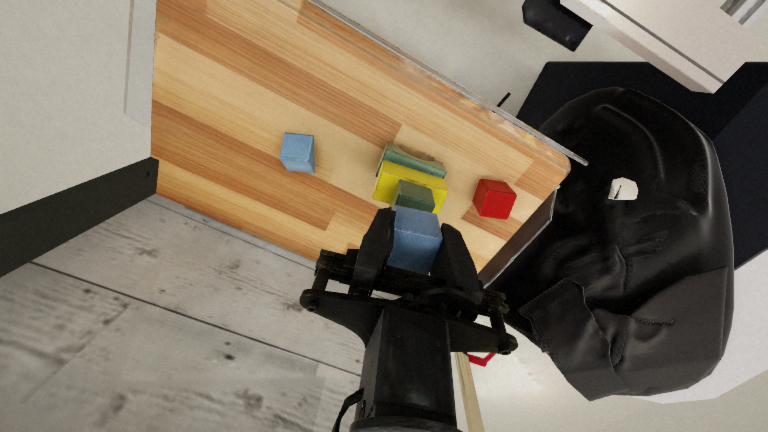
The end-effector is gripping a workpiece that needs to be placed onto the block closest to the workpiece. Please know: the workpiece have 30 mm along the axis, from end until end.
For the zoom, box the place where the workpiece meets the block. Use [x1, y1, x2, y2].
[370, 160, 490, 280]
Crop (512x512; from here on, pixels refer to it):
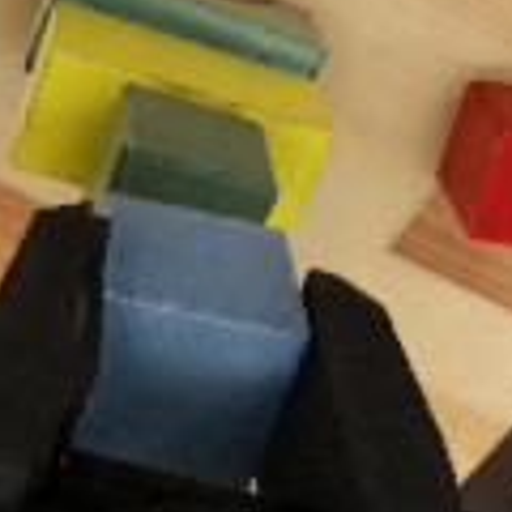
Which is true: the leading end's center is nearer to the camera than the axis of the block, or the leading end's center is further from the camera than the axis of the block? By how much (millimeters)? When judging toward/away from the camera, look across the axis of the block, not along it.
nearer, 4.2 mm
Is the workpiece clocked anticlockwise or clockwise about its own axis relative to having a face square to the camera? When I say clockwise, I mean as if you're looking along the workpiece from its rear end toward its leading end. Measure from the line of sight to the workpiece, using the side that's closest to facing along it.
clockwise
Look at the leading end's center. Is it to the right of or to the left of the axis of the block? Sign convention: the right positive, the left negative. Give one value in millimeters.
-0.8
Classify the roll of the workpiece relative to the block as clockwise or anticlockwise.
anticlockwise
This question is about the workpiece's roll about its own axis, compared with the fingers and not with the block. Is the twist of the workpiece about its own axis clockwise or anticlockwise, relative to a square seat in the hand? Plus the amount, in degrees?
anticlockwise, 2°
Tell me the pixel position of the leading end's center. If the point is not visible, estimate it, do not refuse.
[173, 285]
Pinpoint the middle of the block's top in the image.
[174, 236]
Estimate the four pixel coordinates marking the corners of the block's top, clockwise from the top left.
[123, 141], [283, 191], [222, 324], [71, 280]
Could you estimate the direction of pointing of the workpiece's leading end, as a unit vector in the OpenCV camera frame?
[0.06, -0.48, 0.88]
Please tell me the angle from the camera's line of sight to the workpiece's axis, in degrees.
31°
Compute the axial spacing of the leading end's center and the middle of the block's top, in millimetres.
23.3 mm
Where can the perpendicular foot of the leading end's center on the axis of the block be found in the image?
[179, 307]
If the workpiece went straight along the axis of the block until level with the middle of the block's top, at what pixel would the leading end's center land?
[168, 216]
